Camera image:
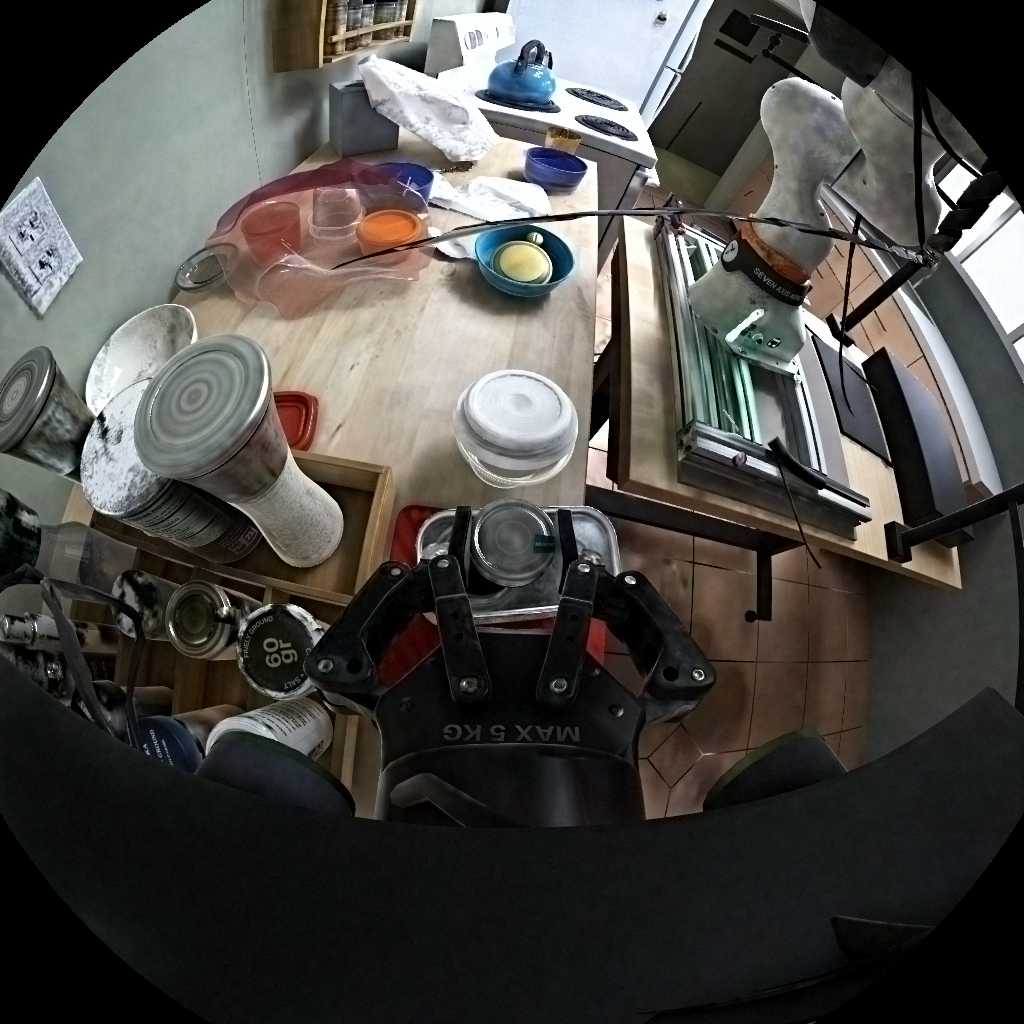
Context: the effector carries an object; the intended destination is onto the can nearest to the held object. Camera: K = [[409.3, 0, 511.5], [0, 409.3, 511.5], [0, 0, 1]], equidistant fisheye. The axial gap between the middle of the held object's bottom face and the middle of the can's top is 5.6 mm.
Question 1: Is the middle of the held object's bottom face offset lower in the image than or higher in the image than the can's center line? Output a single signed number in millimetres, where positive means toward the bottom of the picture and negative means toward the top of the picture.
-5.5
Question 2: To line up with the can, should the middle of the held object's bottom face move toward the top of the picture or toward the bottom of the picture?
down
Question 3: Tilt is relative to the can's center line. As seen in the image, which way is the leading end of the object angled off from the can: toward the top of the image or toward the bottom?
bottom
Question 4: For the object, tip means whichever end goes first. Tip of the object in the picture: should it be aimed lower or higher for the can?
higher
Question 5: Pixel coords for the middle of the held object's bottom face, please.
[511, 546]
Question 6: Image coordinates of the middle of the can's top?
[481, 558]
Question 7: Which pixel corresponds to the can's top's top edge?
[481, 522]
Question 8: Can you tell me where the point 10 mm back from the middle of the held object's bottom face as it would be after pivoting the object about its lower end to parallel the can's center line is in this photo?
[515, 542]
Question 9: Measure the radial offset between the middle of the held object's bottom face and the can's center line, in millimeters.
15.5
